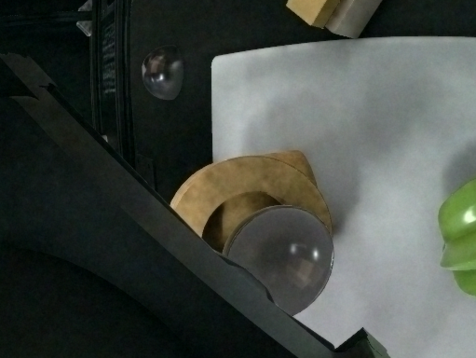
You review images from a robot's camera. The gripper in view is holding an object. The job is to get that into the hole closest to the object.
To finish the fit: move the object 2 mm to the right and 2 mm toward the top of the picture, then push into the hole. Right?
No. That move goes the wrong way. Swing the object's back end 5° to the left and 5° toward the top of the picture, pivoting on its leading end. Move the object 2 mm to the left and 2 mm toward the top of the picture. Then push it straight in.
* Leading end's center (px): x=259, y=248
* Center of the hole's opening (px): x=255, y=244
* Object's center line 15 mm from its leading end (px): x=272, y=258
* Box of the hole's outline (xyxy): [200, 191, 305, 294]
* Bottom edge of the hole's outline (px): x=255, y=296
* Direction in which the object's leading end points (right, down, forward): [-0.38, -0.20, 0.90]
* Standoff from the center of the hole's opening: 1 mm
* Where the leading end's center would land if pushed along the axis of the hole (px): x=259, y=248
